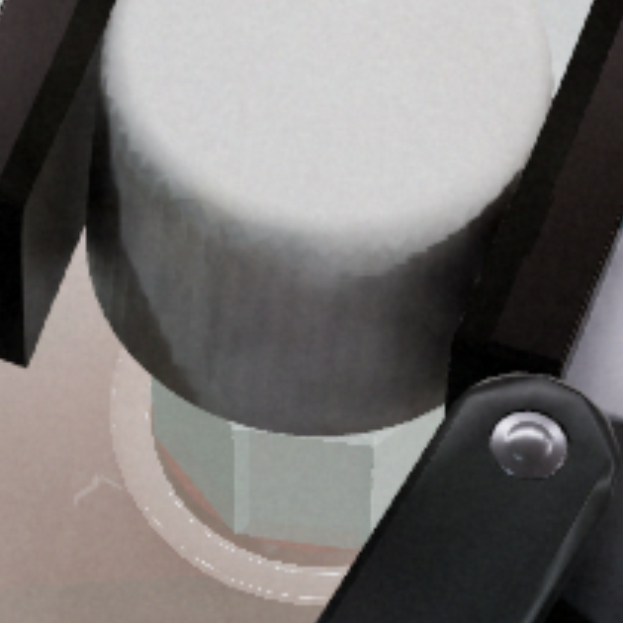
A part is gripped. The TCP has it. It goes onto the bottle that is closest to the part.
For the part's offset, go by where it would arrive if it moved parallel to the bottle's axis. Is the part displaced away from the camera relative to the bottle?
No
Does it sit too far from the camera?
No.
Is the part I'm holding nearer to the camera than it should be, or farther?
It's nearer than it should be.
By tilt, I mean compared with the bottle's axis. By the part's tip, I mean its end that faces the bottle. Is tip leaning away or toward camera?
toward
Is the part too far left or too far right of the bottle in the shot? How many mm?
Left, 1.3 mm
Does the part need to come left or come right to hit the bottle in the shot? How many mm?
Right, 1.3 mm
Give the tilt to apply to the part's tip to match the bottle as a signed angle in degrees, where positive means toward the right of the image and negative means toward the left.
+3°
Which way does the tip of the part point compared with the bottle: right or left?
Left
